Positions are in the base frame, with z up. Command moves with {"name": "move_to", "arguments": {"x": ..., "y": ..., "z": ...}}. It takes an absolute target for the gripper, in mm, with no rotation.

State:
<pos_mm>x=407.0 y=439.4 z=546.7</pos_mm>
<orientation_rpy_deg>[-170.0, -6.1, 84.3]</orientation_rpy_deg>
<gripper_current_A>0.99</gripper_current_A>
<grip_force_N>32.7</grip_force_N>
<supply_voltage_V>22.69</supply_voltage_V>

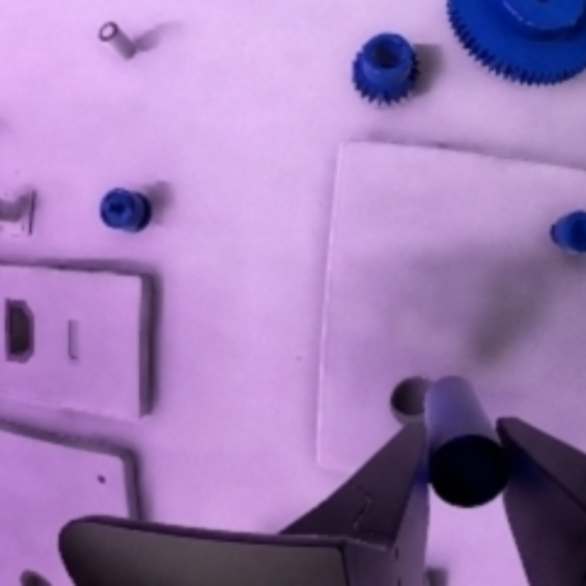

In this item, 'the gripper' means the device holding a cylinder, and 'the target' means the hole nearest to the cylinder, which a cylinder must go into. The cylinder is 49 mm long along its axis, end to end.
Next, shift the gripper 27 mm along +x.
{"name": "move_to", "arguments": {"x": 434.0, "y": 439.4, "z": 546.7}}
